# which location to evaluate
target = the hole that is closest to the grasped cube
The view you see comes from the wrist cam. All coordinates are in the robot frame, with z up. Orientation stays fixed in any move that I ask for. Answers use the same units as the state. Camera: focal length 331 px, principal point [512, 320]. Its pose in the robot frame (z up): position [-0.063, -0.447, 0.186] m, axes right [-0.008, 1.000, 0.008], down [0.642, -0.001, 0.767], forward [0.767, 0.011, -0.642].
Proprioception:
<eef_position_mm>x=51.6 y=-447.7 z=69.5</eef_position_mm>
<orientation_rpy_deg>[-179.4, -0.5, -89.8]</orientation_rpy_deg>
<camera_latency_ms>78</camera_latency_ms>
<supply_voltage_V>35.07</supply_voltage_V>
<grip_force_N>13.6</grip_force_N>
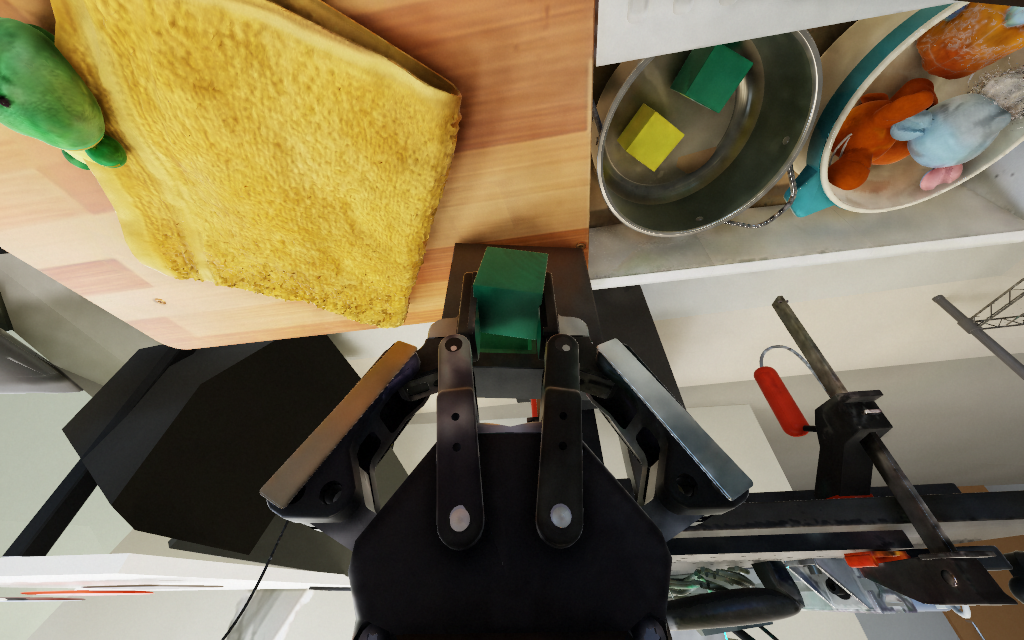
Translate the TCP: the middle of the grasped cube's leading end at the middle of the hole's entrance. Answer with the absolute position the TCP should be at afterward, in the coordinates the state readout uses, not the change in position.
x=67.4 y=-452.2 z=63.6

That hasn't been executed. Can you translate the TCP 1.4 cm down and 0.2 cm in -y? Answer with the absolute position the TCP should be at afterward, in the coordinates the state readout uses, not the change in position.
x=51.6 y=-449.7 z=55.5
